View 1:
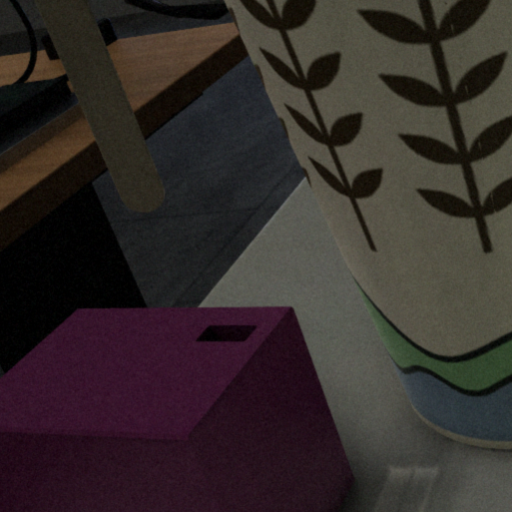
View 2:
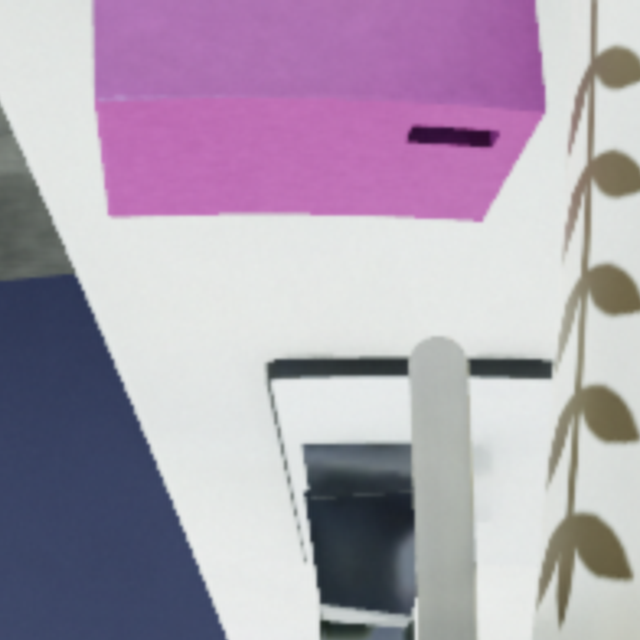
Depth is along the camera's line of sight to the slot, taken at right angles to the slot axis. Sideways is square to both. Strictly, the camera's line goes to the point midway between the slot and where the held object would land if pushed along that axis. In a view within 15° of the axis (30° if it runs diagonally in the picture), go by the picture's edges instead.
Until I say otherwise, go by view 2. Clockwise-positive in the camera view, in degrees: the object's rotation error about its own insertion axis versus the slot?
-26°
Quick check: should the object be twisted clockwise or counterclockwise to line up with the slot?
clockwise
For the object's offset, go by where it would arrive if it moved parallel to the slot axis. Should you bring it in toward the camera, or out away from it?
In toward the camera
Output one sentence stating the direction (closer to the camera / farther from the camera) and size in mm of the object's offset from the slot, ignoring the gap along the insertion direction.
The object is 2 mm farther from the camera.
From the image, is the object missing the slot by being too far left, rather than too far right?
Yes
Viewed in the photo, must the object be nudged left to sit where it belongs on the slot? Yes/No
No
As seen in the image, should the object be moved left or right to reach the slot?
Right
